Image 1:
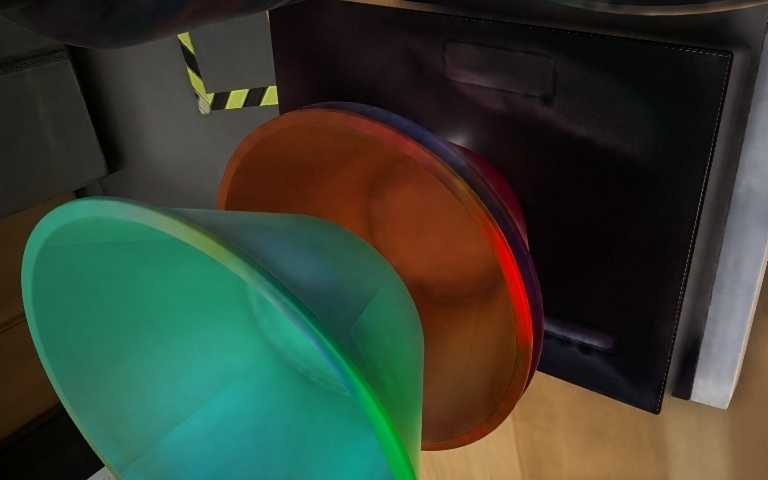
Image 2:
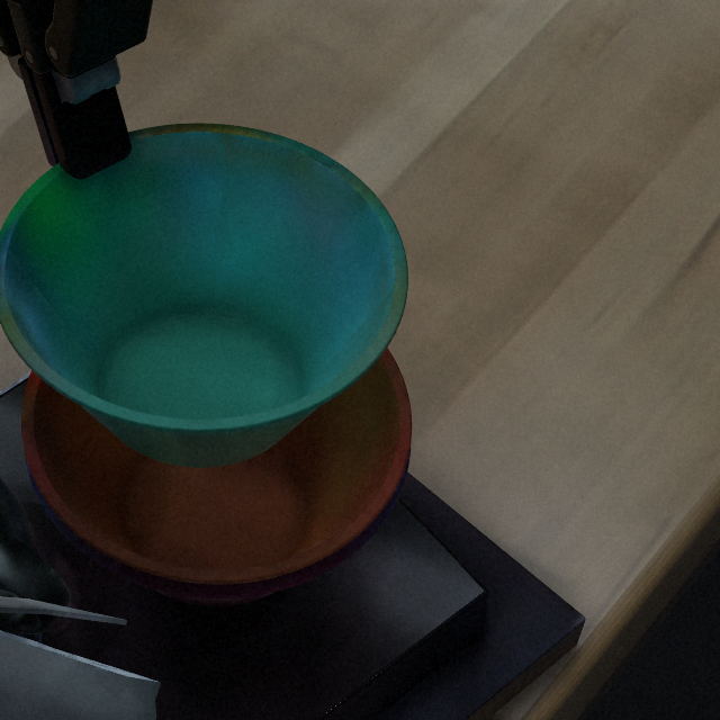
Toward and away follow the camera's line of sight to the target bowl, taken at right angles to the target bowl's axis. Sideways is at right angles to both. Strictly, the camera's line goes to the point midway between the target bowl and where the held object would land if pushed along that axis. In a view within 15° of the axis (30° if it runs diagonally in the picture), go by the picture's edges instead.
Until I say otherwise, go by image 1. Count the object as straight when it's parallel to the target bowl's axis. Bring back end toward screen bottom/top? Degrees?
Toward screen top, 3°

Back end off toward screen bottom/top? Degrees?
Toward screen bottom, 3°

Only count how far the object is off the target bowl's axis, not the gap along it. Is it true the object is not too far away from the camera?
Yes

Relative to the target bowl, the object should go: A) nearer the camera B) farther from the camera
B

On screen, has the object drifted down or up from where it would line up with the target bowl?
Up

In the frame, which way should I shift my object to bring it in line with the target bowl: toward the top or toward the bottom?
bottom
